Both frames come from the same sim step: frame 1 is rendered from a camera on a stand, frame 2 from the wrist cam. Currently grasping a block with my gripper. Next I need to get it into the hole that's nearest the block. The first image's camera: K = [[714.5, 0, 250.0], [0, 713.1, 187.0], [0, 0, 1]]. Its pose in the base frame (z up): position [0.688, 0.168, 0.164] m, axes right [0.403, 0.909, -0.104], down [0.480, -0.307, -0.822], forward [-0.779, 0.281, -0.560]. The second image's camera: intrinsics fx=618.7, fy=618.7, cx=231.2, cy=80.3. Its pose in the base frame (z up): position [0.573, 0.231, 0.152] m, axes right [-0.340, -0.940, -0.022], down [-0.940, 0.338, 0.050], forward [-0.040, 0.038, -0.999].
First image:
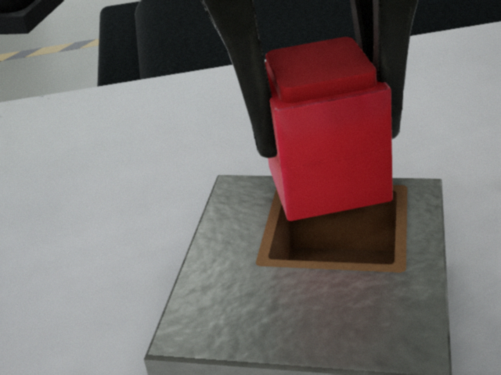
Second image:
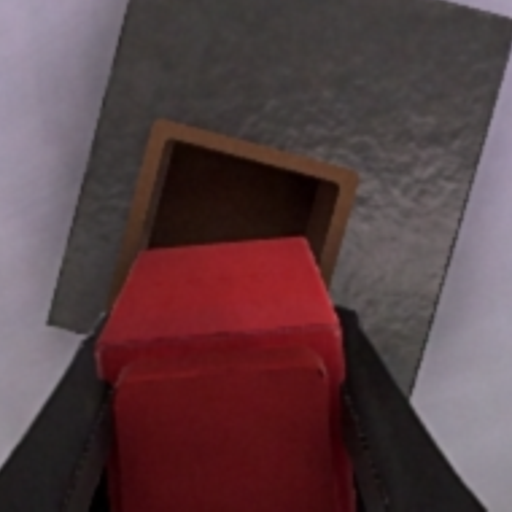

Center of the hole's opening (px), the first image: (335, 223)
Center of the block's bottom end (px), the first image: (327, 182)
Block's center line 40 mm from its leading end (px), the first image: (318, 63)
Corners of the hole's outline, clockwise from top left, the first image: (285, 188), (397, 190), (394, 264), (267, 259)
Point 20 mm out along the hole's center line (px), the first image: (332, 166)
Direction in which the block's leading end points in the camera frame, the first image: [0.12, 0.82, 0.56]
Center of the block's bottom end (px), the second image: (229, 326)
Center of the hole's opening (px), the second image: (230, 246)
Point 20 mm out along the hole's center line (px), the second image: (227, 285)
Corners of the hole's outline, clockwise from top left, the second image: (166, 136), (341, 183), (294, 354), (121, 308)
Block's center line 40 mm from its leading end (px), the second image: (227, 472)
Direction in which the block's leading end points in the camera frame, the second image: [0.00, -0.05, 1.00]
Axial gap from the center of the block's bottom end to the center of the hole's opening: 0.60 cm
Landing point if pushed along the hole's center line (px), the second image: (230, 312)
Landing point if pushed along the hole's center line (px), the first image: (328, 197)
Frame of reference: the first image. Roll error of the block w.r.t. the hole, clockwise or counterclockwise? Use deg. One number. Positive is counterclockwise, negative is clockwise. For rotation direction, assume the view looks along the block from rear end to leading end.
20
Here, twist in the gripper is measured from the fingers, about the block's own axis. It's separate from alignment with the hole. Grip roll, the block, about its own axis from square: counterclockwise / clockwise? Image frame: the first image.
Counterclockwise
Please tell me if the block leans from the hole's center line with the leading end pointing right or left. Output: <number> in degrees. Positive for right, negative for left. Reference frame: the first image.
1
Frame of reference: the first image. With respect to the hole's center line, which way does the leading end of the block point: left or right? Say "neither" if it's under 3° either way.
neither
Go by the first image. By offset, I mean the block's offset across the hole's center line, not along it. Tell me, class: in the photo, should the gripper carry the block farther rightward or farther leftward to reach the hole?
It should carry it farther rightward.
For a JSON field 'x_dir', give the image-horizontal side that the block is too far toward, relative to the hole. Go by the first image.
left
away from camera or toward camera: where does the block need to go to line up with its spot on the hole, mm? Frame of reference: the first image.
toward camera, 13.1 mm
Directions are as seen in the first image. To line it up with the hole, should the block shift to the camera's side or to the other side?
the camera's side
